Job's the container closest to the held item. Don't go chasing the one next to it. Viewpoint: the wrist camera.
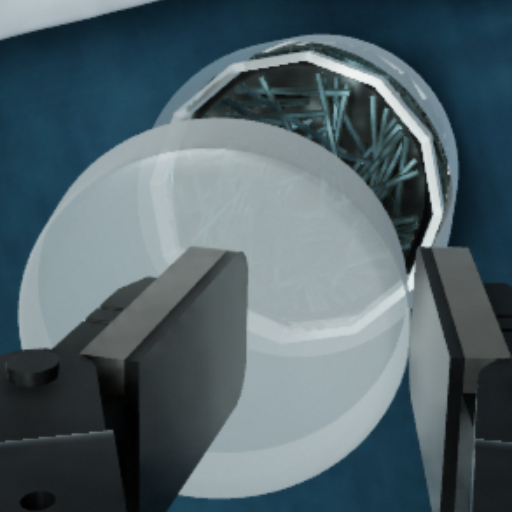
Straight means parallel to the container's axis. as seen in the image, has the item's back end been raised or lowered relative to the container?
it's been lowered.
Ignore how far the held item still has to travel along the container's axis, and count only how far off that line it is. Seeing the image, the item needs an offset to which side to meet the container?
The right
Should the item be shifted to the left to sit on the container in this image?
No
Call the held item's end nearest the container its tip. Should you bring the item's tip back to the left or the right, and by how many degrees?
The right, 7°
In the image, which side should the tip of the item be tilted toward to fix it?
Right
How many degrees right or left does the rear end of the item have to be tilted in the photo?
7° left.
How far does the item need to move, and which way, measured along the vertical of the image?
10.7 mm toward the top
